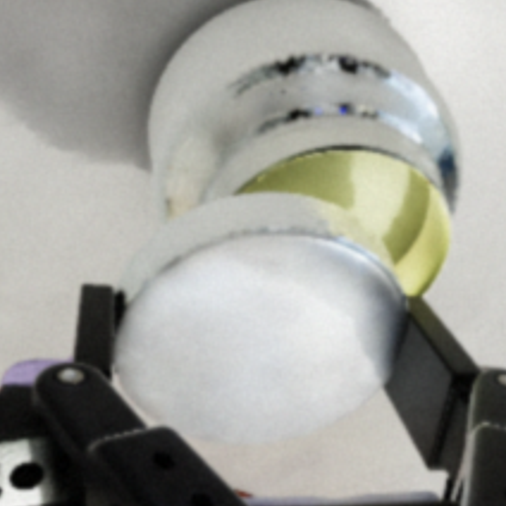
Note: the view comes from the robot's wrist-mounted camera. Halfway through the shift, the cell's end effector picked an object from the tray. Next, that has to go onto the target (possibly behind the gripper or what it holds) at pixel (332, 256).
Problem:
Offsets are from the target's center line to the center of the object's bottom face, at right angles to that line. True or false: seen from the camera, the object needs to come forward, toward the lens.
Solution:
True

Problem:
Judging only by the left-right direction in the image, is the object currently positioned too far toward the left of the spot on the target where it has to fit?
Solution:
Yes

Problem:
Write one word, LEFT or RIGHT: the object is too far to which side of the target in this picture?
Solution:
LEFT
